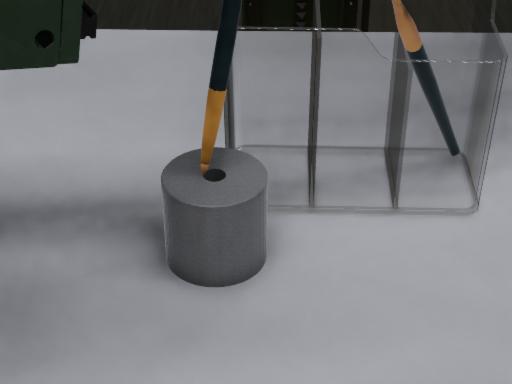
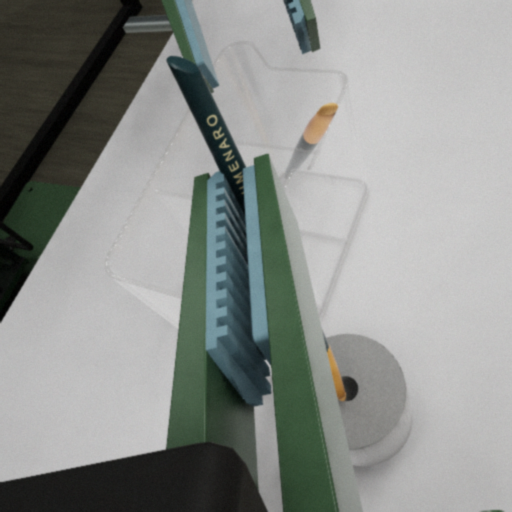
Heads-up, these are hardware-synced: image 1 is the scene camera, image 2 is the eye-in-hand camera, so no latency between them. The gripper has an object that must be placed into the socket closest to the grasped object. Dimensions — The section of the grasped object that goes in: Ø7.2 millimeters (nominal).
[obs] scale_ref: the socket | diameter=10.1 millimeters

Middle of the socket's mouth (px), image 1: (214, 175)
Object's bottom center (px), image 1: (202, 175)
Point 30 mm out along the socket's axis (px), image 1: (212, 115)
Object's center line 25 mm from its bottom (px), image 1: (211, 124)
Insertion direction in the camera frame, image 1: [0.00, 0.82, 0.57]
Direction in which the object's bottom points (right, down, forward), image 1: [-0.18, 0.86, 0.48]
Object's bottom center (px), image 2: (343, 401)
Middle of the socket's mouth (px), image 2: (345, 388)
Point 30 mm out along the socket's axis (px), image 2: (331, 366)
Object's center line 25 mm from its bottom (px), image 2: (329, 371)
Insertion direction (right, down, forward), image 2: [0.31, 0.47, 0.83]
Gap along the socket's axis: 0.3 mm
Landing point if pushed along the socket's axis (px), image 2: (343, 401)
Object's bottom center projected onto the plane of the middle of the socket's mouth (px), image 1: (202, 176)

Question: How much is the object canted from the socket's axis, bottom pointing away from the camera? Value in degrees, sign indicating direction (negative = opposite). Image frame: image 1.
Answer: -5

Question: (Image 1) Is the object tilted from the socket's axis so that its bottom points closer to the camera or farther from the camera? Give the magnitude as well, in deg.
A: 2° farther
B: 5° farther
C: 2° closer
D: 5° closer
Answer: D

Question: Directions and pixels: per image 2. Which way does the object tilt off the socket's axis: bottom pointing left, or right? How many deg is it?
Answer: 1° right
